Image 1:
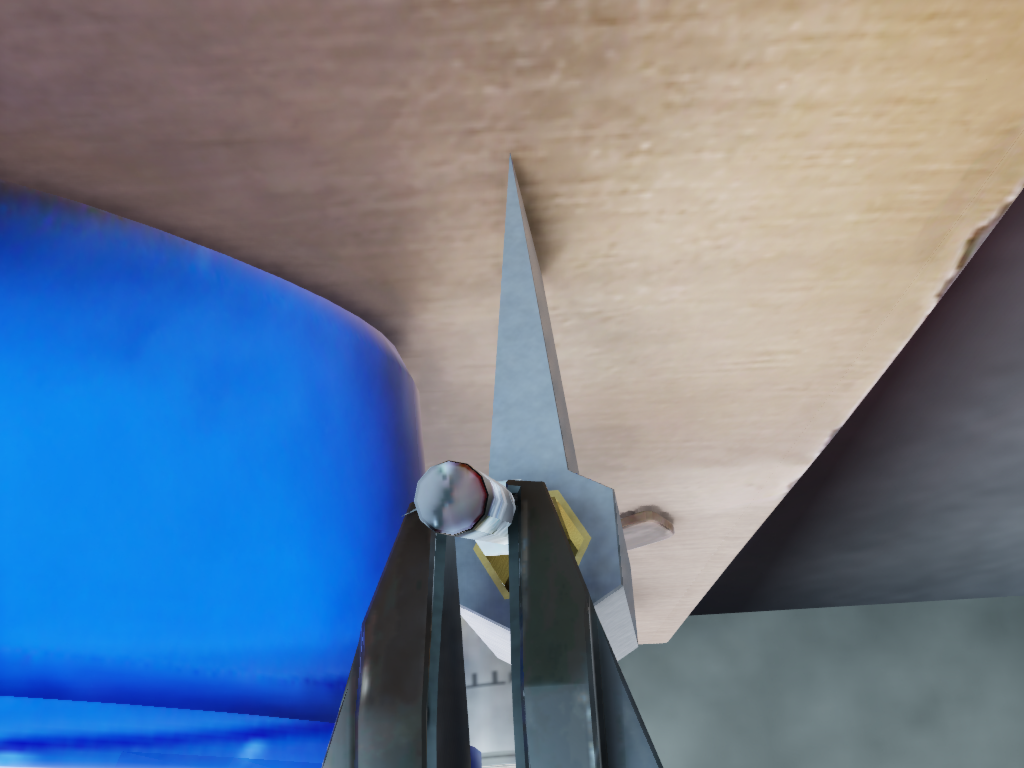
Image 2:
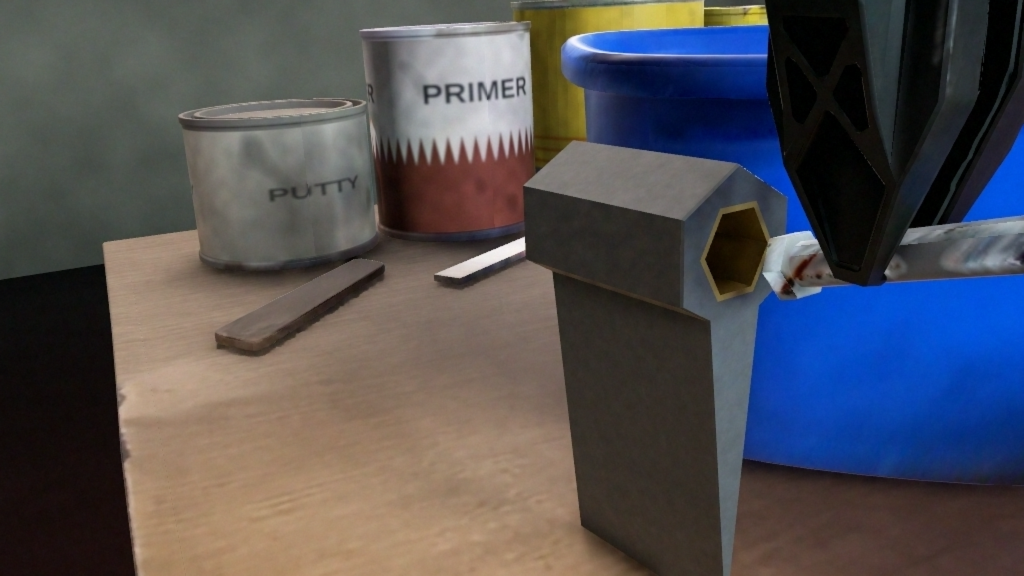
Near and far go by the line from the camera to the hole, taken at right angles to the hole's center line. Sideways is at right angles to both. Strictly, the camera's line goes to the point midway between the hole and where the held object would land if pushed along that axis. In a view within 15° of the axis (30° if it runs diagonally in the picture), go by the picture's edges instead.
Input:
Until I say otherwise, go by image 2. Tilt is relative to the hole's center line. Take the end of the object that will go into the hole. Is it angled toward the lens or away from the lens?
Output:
Away from the lens

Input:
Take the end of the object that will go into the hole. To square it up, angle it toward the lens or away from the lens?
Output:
Toward the lens

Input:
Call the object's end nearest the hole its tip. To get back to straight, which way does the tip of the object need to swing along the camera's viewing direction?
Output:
Toward the camera

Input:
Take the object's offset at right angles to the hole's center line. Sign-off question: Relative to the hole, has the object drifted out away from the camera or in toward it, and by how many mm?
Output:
Out away from the camera, 2.8 mm

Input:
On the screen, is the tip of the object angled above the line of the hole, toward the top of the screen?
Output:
No

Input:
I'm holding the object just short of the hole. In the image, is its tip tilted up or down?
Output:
Down

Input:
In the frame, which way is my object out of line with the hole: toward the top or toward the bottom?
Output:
bottom
